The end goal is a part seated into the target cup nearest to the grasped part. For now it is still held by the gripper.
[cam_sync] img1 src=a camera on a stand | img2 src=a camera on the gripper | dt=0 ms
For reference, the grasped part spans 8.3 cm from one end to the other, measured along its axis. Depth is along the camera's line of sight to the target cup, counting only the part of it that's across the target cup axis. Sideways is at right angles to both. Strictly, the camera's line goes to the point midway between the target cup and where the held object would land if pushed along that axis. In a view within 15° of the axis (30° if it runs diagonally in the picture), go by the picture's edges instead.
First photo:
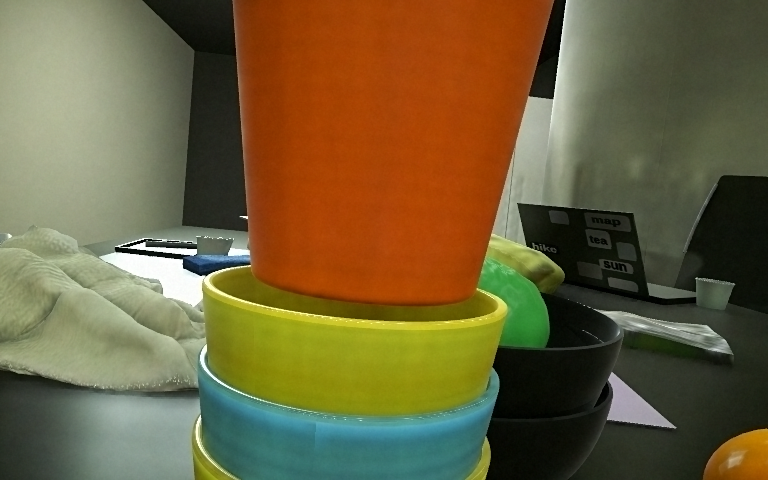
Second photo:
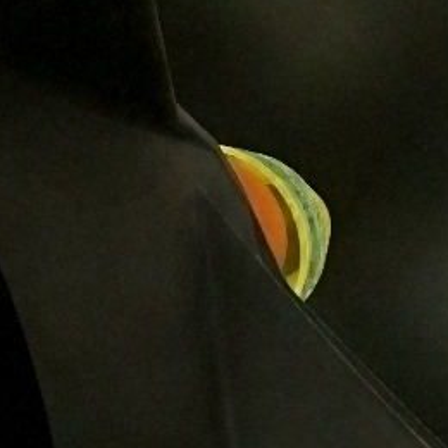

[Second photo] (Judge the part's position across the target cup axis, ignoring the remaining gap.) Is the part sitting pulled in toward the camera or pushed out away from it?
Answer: Pulled in toward the camera, 7.1 mm.
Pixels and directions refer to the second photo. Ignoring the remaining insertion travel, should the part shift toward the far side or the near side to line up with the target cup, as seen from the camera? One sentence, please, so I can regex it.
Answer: It should shift toward the far side.
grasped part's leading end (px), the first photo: (363, 284)
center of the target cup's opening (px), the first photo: (357, 287)
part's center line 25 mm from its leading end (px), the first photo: (373, 184)
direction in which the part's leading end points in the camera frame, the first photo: [-0.10, 0.99, 0.07]
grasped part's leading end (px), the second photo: (209, 238)
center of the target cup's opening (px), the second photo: (195, 252)
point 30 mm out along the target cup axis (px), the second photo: (151, 262)
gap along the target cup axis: 2.2 mm
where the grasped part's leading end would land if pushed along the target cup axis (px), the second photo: (211, 237)
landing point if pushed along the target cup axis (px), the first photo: (363, 293)
